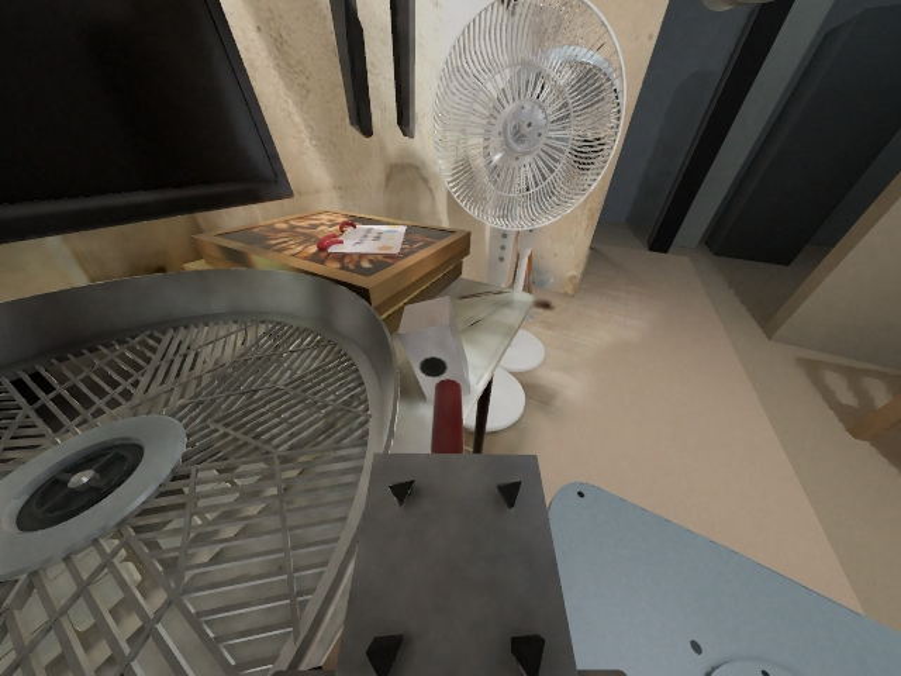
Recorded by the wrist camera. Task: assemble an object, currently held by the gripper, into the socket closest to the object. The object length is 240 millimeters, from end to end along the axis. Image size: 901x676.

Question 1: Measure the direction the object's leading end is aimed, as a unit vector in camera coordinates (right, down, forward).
[0.00, -0.62, 0.78]

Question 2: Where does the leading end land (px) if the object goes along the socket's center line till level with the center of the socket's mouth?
[447, 367]

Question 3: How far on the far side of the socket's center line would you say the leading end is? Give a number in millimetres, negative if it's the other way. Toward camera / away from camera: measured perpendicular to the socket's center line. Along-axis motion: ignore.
0

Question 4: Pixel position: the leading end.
[447, 384]

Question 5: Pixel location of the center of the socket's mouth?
[433, 367]

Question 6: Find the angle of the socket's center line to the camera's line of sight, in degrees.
43 deg
